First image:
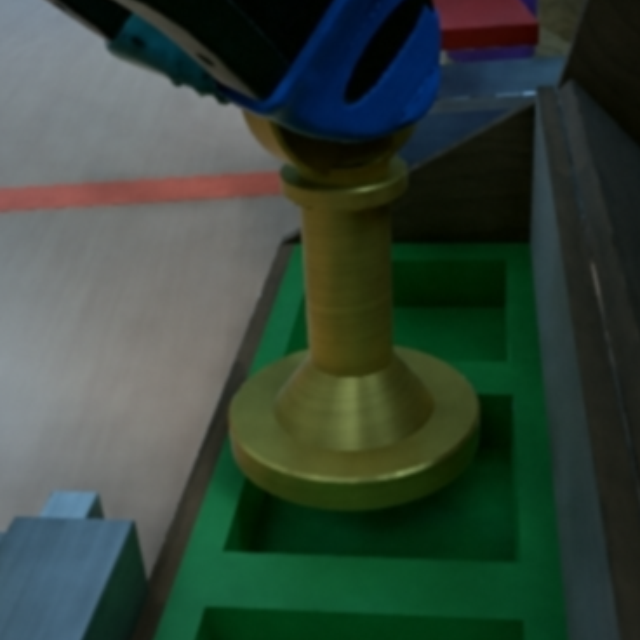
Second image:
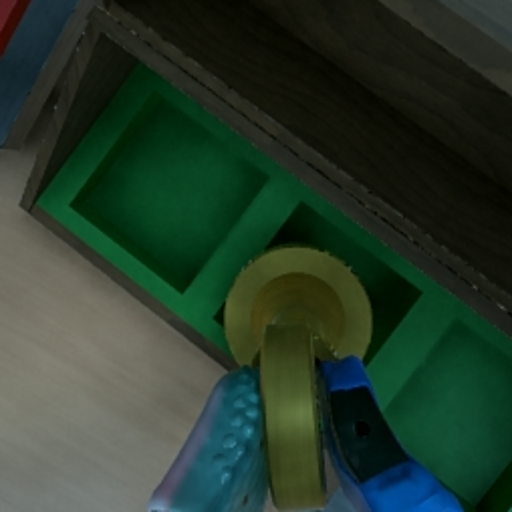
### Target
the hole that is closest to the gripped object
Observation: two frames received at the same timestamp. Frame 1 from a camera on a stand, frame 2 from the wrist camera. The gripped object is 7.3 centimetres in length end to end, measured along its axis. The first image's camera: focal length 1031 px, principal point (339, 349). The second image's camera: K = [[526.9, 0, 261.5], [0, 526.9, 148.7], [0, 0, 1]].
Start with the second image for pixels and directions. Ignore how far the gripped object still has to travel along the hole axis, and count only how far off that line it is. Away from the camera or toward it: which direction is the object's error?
Away from the camera.
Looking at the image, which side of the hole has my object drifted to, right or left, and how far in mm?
Left, 5.4 mm
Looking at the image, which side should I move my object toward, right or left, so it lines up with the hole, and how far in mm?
Right, 5.4 mm
